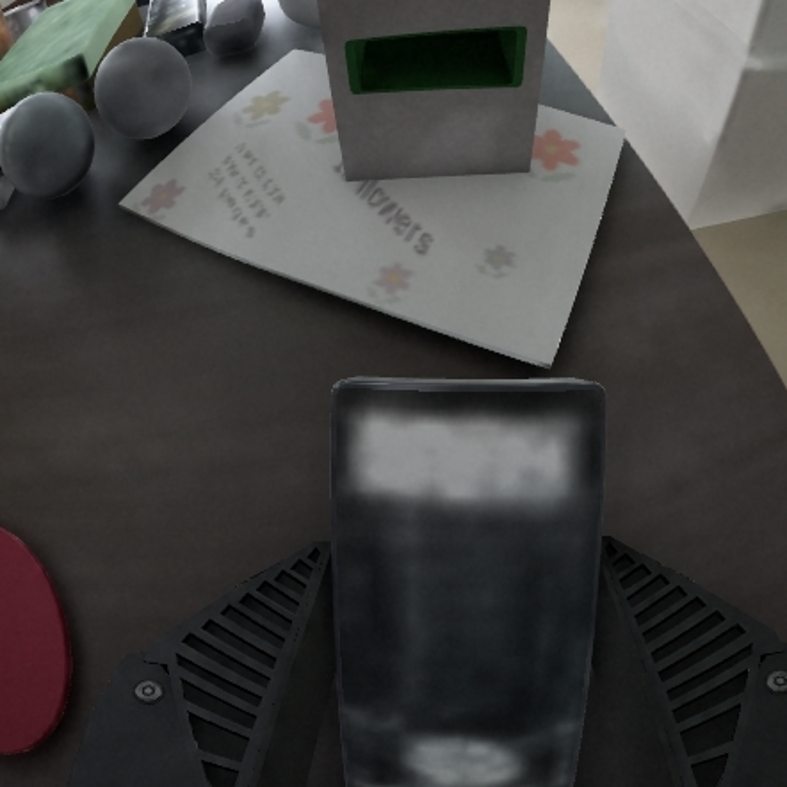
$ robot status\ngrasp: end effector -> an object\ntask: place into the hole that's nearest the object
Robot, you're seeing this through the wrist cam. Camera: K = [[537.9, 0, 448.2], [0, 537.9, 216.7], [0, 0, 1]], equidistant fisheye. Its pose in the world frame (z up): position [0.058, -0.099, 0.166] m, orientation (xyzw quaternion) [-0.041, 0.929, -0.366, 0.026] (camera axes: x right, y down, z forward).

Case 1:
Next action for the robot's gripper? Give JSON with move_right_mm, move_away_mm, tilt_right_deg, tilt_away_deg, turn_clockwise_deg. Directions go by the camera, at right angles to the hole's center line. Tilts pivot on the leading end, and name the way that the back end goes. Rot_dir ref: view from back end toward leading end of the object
{"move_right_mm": 0.2, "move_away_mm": 0.0, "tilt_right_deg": 6, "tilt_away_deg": -29, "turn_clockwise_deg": 1}

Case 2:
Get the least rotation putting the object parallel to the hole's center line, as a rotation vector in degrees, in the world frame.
[28, 5, 5]

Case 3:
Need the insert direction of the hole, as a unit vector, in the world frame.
[0.16, -0.99, 0.00]

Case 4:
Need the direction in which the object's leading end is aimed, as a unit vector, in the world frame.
[0.06, -0.87, 0.48]
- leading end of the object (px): (467, 381)
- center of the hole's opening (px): (436, 59)
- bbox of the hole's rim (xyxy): [355, 30, 517, 89]
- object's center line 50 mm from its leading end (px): (463, 603)
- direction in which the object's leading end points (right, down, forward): [0.01, -0.97, 0.25]
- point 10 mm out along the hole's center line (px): (437, 73)
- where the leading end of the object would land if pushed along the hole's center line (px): (435, 59)
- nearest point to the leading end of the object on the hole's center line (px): (468, 381)
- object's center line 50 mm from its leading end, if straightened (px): (491, 631)
